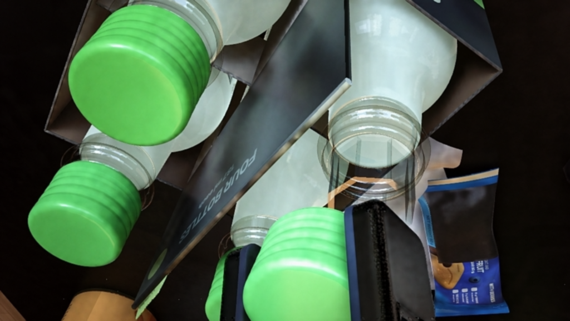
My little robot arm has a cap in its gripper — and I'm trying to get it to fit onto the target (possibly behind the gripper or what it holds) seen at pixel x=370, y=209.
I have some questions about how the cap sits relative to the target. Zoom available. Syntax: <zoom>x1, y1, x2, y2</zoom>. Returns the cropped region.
<zoom>220, 51, 490, 321</zoom>
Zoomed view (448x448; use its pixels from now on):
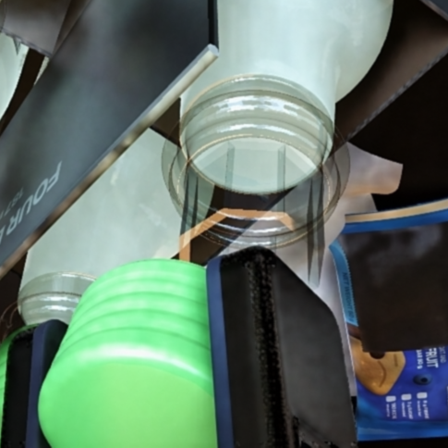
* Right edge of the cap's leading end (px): (274, 355)
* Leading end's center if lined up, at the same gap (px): (245, 336)
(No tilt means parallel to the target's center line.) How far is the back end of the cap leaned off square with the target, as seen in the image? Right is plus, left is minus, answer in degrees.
-6°
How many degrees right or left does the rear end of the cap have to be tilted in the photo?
6° right.
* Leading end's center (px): (173, 337)
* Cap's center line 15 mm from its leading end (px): (147, 423)
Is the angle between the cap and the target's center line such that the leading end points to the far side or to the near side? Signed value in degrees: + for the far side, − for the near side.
10
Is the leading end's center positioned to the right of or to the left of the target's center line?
Left
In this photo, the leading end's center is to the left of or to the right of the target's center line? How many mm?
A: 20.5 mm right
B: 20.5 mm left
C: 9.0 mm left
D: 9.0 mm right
C
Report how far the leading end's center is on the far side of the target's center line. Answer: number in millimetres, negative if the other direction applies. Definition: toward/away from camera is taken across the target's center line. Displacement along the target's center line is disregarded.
1.7
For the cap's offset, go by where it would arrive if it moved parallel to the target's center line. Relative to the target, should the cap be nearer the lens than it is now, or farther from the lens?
Nearer
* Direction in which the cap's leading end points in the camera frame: [0.25, -0.50, 0.83]
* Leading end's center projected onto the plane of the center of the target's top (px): (182, 264)
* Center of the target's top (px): (249, 262)
